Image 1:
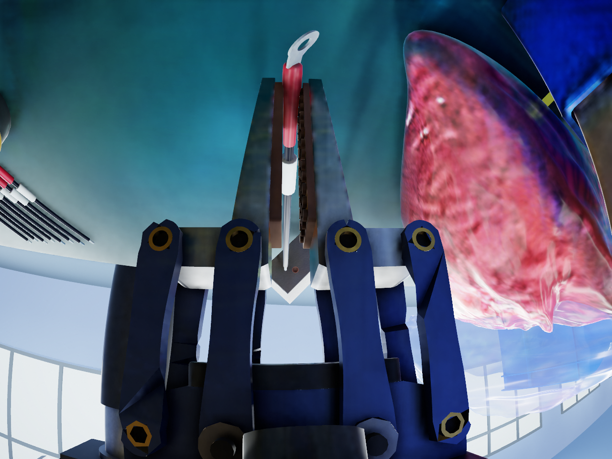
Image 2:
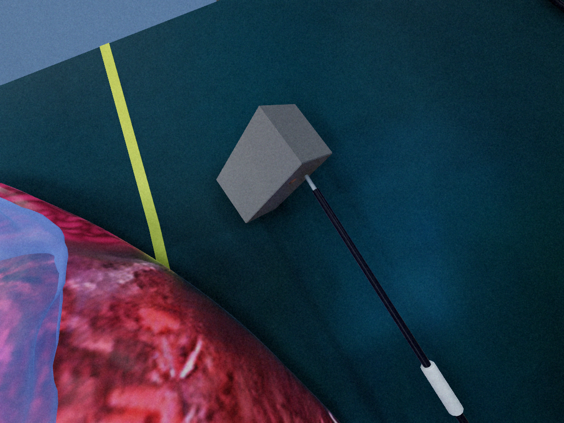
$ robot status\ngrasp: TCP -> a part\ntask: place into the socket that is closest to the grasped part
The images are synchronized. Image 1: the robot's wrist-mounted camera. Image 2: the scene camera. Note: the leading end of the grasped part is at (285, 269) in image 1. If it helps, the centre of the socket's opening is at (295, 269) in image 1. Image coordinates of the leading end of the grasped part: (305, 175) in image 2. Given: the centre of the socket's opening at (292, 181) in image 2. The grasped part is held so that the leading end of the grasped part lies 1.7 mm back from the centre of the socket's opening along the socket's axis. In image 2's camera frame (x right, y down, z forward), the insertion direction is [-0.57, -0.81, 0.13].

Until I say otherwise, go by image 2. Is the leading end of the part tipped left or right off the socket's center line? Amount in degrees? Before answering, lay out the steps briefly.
Leading end at (305, 175)
50 mm back along its center line: (353, 250)
If it were straight, that would be at (358, 246)
The difference has a component of 6.0 px left
At about 1.83 px/mm, that's 6.0 / 1.83 = 3.3 mm
Its back end leans asin(3.3 / 50) = 4° that way, so its leading end points right
Answer: 4° right
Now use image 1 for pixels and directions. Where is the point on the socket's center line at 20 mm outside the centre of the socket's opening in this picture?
(294, 261)
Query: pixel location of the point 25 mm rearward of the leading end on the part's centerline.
(285, 258)
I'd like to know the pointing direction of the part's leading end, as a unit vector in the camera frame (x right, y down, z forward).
[-0.07, 0.45, 0.89]
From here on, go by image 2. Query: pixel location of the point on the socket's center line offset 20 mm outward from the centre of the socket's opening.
(312, 209)
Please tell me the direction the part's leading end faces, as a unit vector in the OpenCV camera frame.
[-0.52, -0.85, 0.13]
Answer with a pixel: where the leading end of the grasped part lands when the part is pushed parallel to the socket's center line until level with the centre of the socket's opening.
(304, 173)
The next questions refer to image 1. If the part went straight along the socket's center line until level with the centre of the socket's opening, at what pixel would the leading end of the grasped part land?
(285, 270)
